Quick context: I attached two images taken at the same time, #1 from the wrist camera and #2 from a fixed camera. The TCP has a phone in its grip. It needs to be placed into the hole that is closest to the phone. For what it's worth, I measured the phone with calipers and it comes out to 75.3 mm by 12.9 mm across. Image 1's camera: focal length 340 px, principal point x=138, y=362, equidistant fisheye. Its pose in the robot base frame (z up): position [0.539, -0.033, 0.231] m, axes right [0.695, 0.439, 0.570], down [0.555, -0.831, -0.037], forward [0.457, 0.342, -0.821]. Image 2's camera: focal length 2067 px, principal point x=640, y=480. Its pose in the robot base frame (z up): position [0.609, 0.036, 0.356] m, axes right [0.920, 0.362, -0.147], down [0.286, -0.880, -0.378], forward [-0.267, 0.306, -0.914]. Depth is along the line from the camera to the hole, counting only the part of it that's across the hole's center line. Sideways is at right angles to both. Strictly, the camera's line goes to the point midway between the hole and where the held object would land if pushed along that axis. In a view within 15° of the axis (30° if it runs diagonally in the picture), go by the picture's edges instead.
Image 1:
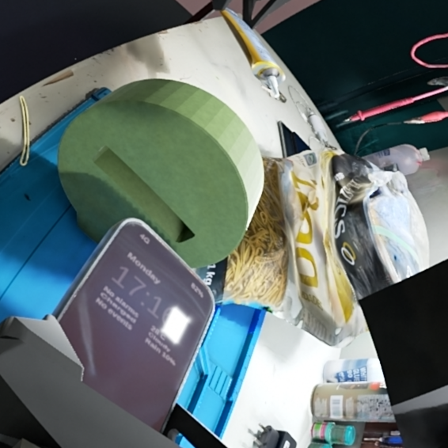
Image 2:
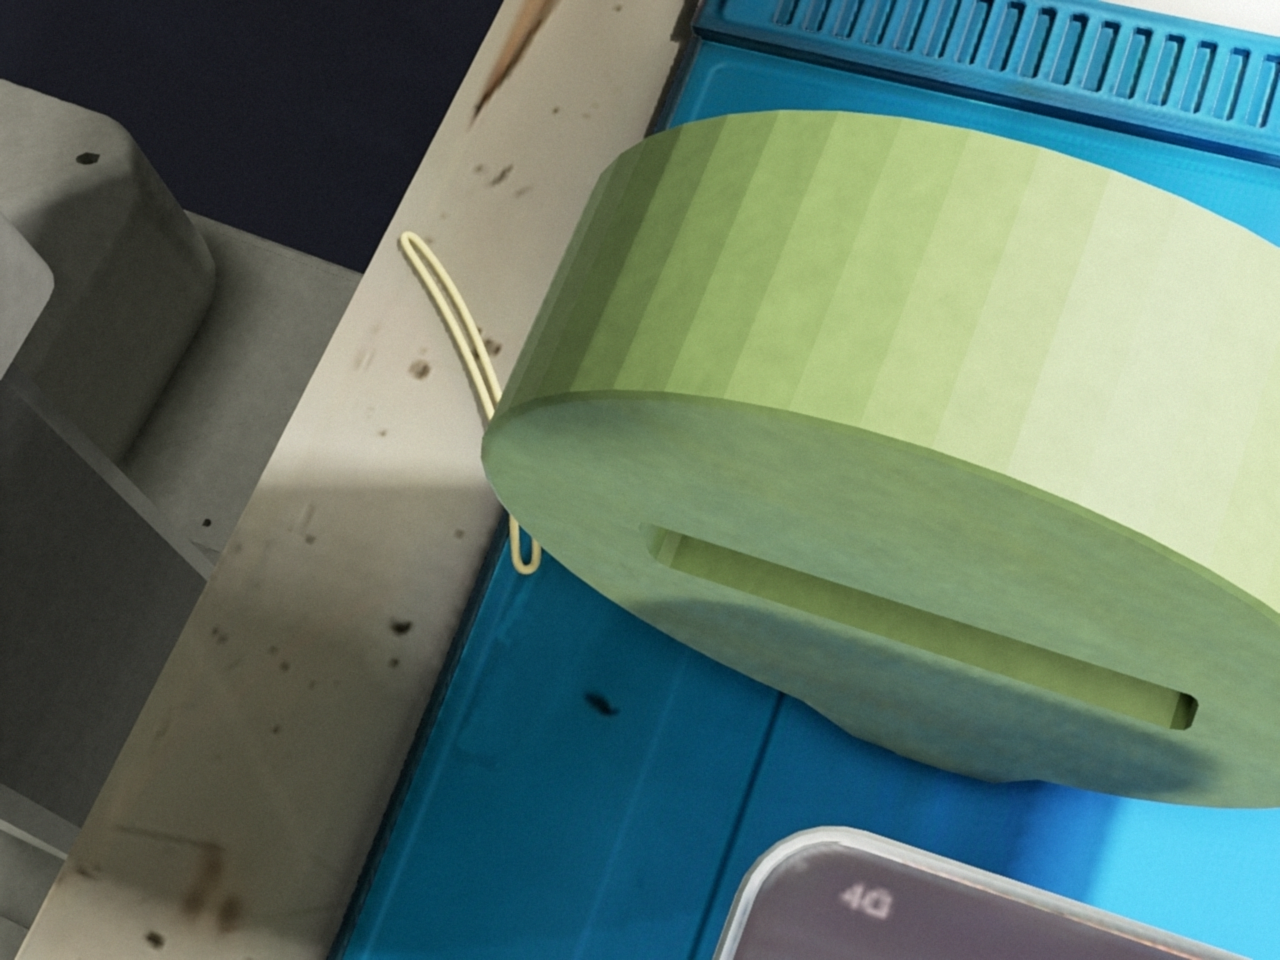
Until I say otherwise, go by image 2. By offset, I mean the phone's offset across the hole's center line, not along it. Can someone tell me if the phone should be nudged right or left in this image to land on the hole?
It should be nudged left.

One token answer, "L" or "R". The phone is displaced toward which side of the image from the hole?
R

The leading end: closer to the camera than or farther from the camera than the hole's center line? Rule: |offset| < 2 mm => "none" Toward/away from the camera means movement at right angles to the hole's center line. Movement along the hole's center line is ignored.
Closer

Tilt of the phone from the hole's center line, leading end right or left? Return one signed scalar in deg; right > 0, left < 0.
-1

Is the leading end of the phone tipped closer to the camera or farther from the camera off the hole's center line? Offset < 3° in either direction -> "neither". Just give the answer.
neither

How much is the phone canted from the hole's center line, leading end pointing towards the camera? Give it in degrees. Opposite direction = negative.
-1
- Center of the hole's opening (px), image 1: x=144, y=196
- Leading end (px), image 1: x=172, y=258
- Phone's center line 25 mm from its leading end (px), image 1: x=155, y=290
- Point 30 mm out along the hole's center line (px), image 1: x=121, y=226
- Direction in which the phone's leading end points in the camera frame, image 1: [0.42, -0.84, 0.35]
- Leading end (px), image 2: x=1057, y=901
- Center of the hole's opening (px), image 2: x=909, y=625
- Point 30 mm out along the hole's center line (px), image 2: x=837, y=825
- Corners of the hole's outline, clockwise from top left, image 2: x=634, y=518, x=1201, y=698, x=1188, y=734, x=652, y=562
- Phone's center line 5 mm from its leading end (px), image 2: x=1046, y=939
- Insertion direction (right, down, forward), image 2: [0.36, -0.88, 0.31]
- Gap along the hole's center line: 32.7 mm
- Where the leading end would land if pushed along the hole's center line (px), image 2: x=1133, y=663
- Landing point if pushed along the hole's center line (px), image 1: x=193, y=222

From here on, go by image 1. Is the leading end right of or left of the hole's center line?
Right

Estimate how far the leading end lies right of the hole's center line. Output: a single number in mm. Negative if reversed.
33.9
